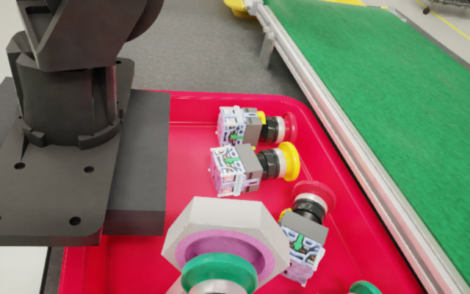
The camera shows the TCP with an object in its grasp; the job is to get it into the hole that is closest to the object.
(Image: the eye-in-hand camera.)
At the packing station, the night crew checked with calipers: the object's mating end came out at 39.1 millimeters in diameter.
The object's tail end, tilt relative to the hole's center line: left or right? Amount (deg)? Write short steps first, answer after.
Leading end at [219, 270]
10 mm back along its center line: [218, 288]
If it were straight, that would be at [217, 288]
The difference has a component of 1.5 px right
At about 2.0 px/mm, that's 1.5 / 2.0 = 0.8 mm
Its tail end leans asin(0.8 / 10) = 5° that way, so its leading end points left
So: right, 5 deg

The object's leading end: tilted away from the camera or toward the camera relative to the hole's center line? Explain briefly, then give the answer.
Leading end at [219, 270]
10 mm back along its center line: [218, 288]
If it were straight, that would be at [217, 288]
The difference has a component of 0.4 px toward the camera
At about 1.02 px/mm, that's 0.4 / 1.02 = 0.4 mm
Its tail end leans asin(0.4 / 10) = 2° that way, so its leading end points away from the camera
So: away

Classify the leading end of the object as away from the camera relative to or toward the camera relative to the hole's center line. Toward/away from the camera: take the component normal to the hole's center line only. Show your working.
Leading end at [219, 270], hole at [224, 260]
Gap along the axis ≈ 0.8 mm
Pushed straight in, it lands at [219, 268]
Its miss has a component of 8.5 px away from the camera
Scale that way ≈ 1.07 px/mm
Offset = 8.5 / 1.07 = 7.9 mm
So: away

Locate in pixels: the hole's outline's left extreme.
[184, 255]

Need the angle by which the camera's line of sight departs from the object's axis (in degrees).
57 deg

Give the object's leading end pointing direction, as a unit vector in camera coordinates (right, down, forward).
[0.02, -0.62, 0.79]
